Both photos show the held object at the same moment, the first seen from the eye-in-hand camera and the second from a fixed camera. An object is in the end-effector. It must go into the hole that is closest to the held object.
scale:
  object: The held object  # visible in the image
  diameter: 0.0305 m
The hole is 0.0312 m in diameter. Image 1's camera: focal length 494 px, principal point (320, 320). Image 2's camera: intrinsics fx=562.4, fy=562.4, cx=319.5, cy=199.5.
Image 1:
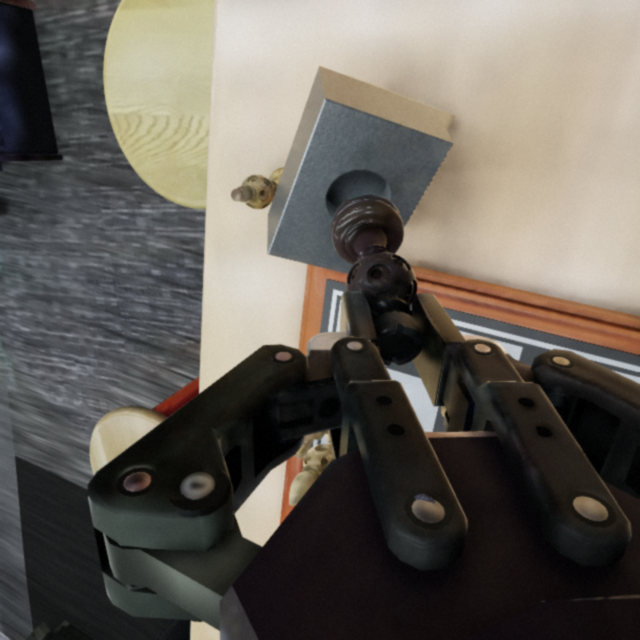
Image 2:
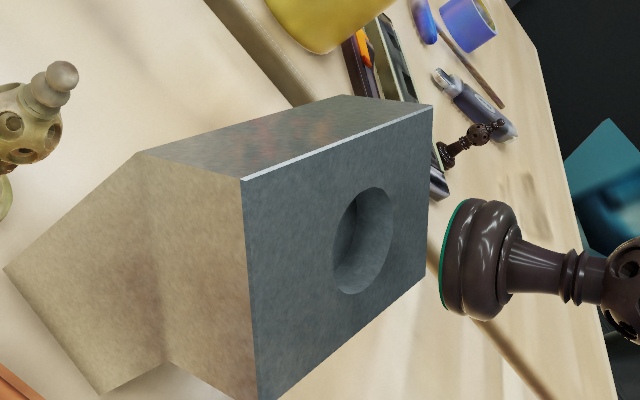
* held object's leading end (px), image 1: (365, 224)
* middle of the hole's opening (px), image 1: (358, 199)
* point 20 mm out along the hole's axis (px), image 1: (363, 224)
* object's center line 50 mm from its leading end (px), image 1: (382, 294)
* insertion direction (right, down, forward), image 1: [-0.07, -0.72, 0.69]
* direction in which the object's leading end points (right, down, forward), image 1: [-0.05, -0.64, 0.76]
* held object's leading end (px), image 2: (459, 254)
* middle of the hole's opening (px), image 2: (364, 241)
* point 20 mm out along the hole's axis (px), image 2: (428, 259)
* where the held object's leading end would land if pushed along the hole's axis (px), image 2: (372, 230)
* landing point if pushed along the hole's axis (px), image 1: (357, 191)
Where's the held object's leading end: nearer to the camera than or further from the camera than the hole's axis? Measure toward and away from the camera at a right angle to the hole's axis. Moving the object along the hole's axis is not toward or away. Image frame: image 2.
further
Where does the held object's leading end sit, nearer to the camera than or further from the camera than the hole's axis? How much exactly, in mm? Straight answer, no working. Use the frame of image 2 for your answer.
further, 3 mm
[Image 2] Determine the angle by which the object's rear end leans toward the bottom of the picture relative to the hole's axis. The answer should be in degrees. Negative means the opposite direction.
-5
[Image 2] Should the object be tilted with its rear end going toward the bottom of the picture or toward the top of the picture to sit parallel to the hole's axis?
down
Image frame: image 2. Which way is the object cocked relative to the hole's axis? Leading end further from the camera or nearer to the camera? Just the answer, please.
nearer
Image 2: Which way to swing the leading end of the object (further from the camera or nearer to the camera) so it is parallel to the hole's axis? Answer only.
further
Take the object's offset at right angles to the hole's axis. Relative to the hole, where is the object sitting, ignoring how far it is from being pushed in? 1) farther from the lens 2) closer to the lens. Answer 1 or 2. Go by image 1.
2
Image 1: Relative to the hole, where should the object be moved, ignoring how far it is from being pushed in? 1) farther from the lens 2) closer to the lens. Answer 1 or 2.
1
